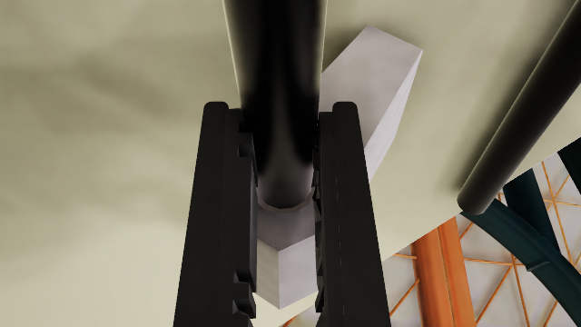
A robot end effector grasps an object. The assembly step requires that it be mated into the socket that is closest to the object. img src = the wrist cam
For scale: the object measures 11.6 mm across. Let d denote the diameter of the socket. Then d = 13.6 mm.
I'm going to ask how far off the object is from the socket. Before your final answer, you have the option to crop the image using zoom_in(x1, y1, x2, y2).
zoom_in(220, 30, 450, 260)
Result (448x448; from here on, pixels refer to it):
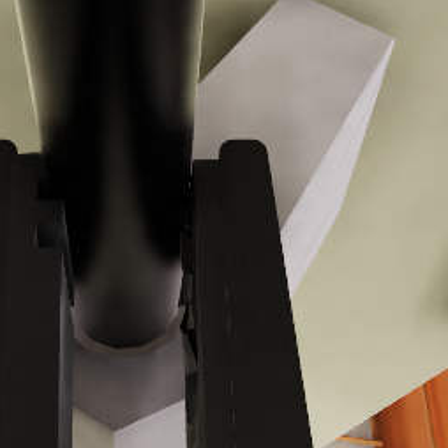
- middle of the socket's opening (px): (123, 298)
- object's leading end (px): (124, 295)
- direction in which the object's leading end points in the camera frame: [0.01, 0.42, 0.91]
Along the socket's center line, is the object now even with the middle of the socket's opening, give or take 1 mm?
yes
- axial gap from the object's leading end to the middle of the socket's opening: 0.9 mm
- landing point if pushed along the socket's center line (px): (124, 299)
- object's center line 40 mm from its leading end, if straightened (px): (123, 8)
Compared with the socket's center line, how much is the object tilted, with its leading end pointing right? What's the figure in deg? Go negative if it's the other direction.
1
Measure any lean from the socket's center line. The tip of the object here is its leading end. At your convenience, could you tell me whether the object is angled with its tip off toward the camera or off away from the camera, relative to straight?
Away
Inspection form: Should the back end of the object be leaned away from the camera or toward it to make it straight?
The back end should be leaned 6° away from the camera.
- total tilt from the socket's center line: 6 degrees
